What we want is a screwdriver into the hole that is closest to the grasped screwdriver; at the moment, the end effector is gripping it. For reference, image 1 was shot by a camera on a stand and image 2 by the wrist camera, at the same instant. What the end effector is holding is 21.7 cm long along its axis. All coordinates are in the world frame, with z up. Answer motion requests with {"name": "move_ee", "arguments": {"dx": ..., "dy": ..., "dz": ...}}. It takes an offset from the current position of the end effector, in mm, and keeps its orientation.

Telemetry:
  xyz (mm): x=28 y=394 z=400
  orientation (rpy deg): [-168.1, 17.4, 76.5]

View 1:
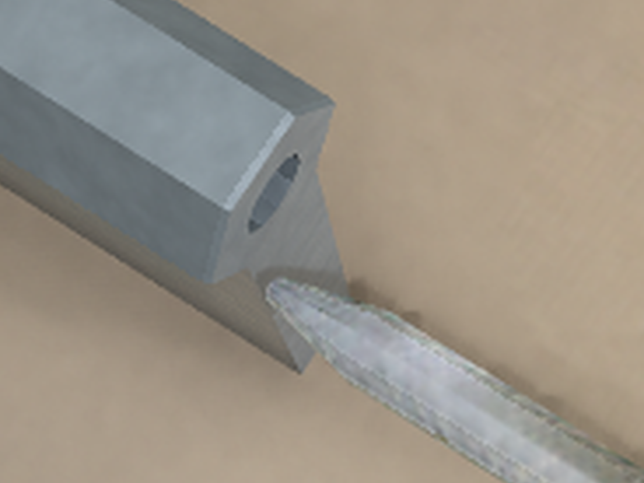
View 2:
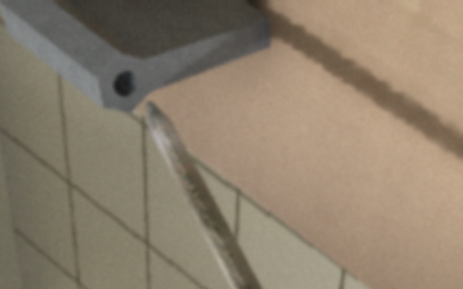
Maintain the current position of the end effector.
{"name": "move_ee", "arguments": {"dx": 0, "dy": 0, "dz": 0}}
